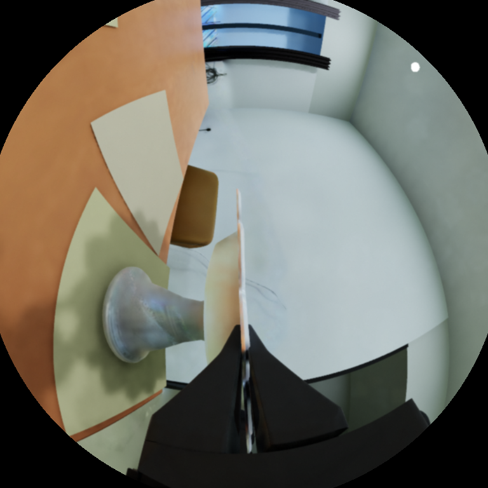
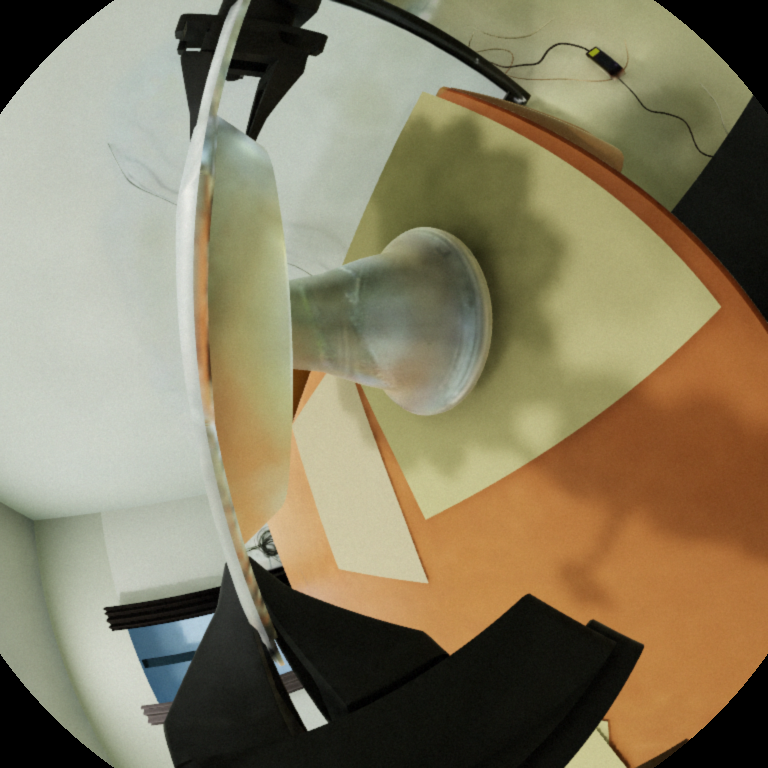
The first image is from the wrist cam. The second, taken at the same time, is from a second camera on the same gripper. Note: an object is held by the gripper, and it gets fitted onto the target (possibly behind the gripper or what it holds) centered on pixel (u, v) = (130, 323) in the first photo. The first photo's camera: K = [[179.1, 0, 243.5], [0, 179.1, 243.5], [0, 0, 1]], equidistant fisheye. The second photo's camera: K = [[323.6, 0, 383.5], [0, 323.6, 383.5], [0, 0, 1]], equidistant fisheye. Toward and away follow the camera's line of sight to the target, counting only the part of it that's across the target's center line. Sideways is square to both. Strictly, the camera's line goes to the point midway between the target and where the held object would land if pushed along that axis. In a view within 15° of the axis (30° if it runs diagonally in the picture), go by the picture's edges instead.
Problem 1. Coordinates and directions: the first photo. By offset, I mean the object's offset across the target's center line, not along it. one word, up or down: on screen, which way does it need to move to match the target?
down
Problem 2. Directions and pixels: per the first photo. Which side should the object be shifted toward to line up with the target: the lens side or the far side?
the far side
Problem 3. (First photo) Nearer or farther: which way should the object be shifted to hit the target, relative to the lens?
Farther
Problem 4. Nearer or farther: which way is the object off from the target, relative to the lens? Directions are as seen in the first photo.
Nearer
